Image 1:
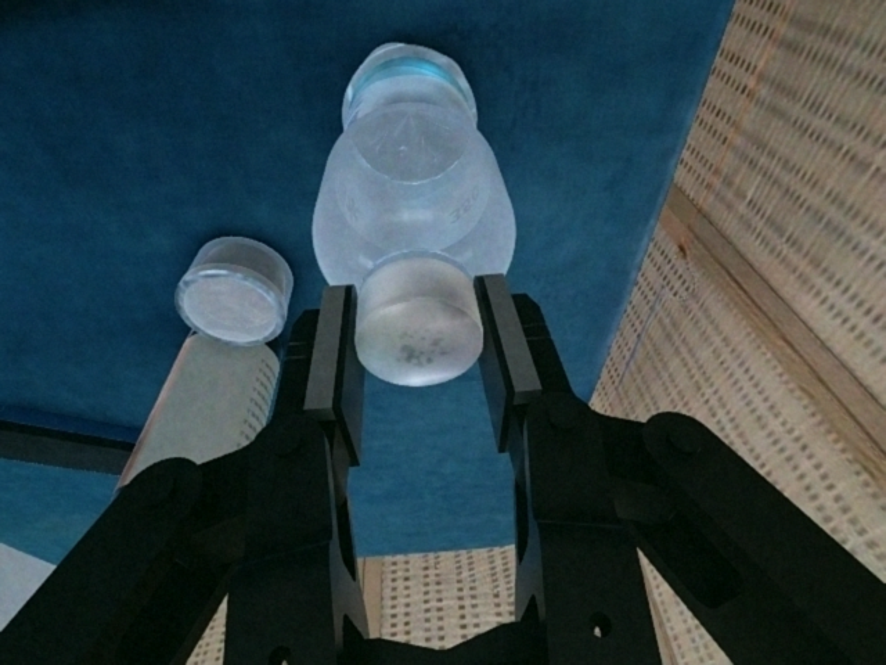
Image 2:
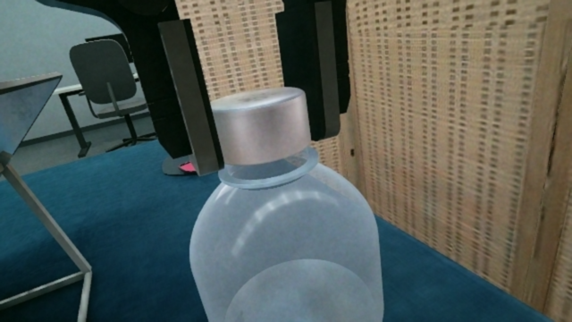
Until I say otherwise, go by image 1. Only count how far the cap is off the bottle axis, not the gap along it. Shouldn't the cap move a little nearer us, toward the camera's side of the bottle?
No
